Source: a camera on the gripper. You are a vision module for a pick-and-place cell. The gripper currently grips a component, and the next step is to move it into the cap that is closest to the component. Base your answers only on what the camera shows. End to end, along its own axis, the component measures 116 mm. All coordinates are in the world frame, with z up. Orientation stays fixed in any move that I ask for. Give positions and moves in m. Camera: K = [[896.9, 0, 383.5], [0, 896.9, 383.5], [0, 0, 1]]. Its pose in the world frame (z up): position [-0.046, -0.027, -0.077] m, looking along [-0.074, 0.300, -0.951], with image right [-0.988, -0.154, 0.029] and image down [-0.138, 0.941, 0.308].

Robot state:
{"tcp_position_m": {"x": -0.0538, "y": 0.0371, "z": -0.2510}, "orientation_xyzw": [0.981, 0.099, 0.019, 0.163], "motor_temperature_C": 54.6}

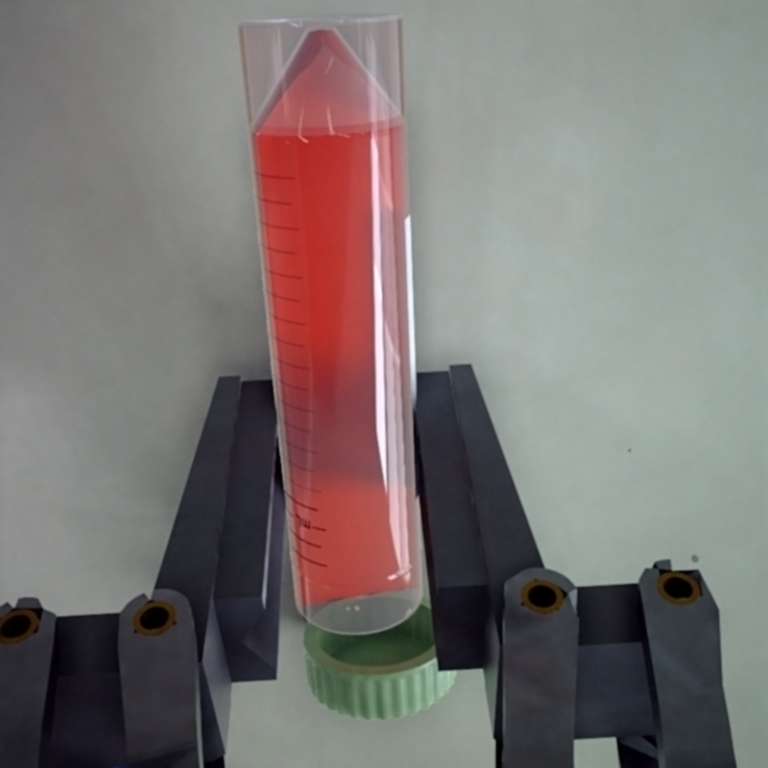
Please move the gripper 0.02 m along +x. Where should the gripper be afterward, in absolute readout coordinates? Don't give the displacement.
{"x": -0.0338, "y": 0.0371, "z": -0.2510}
